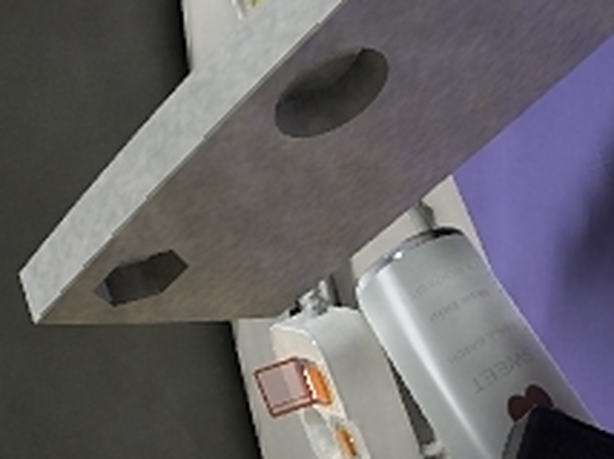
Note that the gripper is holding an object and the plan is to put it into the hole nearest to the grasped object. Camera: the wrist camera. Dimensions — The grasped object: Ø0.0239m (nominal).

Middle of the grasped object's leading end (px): [407, 262]
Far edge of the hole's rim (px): [348, 121]
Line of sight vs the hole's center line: 59°
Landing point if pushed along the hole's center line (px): [325, 132]
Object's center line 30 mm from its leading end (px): [494, 396]
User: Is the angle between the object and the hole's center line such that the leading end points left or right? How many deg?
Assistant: Right, 1°
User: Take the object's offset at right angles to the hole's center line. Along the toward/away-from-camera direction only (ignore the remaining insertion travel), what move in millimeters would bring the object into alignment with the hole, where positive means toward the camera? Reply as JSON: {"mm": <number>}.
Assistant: {"mm": 11.0}
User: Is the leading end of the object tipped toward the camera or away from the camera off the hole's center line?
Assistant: Away
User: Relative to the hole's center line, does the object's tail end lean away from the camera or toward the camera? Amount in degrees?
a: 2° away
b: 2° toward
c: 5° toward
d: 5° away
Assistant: c
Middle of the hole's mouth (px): [332, 95]
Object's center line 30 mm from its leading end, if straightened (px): [496, 396]
